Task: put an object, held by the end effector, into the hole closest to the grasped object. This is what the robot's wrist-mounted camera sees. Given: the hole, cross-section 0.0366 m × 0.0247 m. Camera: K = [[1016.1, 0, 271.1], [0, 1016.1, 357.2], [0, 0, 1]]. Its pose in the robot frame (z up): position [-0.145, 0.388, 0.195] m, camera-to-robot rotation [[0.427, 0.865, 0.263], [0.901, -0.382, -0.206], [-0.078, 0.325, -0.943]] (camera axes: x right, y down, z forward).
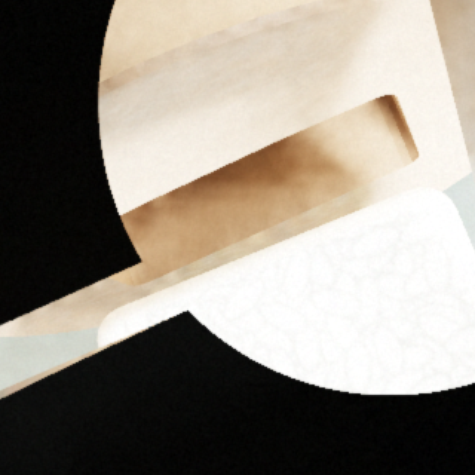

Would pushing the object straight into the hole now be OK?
Not yet. Twist the object 6 degrees anticlockwise, as seen from its back end. Then slide it straight in.
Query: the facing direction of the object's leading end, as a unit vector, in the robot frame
[-0.91, 0.00, -0.43]
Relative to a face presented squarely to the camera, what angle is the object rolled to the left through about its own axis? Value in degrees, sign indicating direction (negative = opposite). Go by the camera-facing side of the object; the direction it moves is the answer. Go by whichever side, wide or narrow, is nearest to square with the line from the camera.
3
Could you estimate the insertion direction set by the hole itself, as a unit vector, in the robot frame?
[-0.91, 0.00, -0.42]
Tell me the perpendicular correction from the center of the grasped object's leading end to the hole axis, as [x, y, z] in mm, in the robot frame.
[0.1, -0.4, -0.2]
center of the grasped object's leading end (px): x=275, y=269
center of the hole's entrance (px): x=245, y=202
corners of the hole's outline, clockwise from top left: x=40, y=252, x=393, y=86, x=421, y=159, x=136, y=287
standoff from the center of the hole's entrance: 8.0 mm
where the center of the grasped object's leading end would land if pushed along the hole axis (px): x=248, y=200
